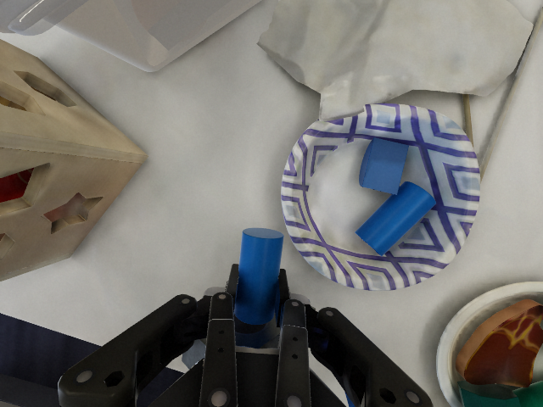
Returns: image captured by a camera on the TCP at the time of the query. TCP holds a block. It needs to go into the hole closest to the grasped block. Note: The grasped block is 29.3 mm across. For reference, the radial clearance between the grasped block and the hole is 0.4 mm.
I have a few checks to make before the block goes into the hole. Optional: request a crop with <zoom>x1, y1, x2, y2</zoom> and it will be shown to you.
<zoom>180, 220, 340, 380</zoom>
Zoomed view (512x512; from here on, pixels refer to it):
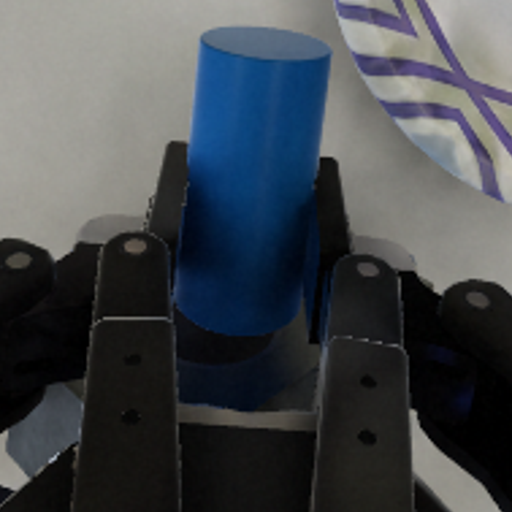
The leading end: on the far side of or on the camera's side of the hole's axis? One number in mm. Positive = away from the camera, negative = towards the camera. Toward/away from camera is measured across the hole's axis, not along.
-0.4
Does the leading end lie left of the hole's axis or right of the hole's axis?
right
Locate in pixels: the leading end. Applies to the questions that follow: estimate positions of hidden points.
(237, 296)
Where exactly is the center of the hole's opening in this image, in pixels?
(210, 320)
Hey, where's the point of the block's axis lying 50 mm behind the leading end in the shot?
(261, 85)
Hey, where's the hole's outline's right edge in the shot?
(275, 327)
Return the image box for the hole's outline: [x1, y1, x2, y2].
[144, 283, 274, 364]
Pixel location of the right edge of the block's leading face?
(301, 302)
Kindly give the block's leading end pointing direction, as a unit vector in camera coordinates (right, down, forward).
[-0.11, 0.99, 0.12]
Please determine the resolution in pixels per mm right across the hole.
4.3
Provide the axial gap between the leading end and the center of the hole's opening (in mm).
6.9 mm
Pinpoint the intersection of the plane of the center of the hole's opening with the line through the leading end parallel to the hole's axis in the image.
(234, 324)
